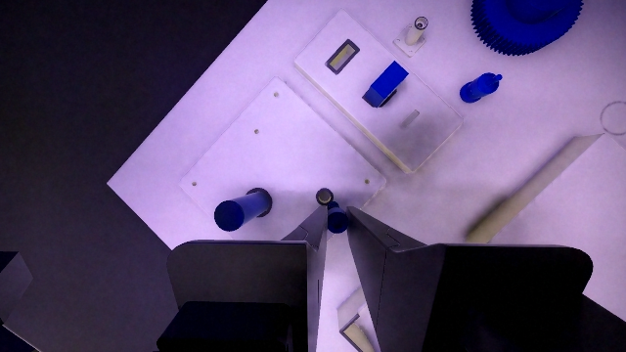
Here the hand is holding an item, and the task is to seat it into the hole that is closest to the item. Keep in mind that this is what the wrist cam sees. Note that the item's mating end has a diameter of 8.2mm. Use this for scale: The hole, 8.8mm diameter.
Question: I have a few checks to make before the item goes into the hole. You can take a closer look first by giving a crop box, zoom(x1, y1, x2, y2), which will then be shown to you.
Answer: zoom(290, 150, 390, 250)
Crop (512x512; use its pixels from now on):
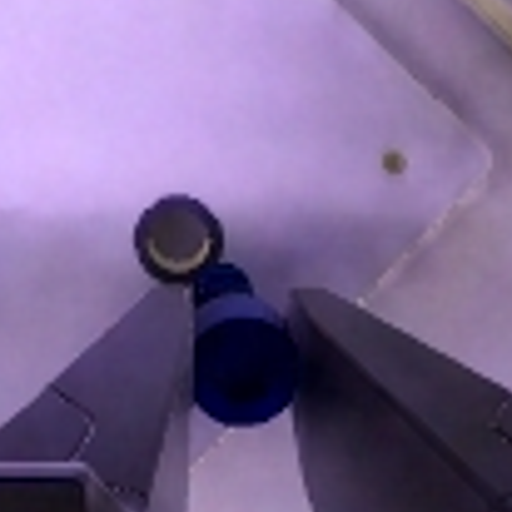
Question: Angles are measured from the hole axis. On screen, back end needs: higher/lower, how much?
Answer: Higher, 8°
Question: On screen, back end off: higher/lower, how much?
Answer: Lower, 8°
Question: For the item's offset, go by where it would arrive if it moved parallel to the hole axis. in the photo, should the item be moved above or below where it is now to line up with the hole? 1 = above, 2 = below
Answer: 1
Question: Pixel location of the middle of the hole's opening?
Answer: [178, 241]
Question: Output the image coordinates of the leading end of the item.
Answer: [221, 289]
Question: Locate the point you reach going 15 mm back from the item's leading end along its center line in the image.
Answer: [231, 328]
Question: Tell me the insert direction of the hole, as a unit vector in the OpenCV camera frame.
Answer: [0.06, -0.02, 1.00]
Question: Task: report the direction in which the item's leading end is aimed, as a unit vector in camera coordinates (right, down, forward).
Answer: [0.02, -0.15, 0.99]
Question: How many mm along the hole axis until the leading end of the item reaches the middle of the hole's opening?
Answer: Can't tell exactly from nearly end-on: probably 0 to 8 mm. A look from the side would settle it.
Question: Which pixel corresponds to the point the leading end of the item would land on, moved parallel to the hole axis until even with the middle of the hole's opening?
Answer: [220, 288]
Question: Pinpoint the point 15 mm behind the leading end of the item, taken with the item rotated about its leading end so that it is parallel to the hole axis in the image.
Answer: [227, 312]
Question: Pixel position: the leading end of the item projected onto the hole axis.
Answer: [178, 242]
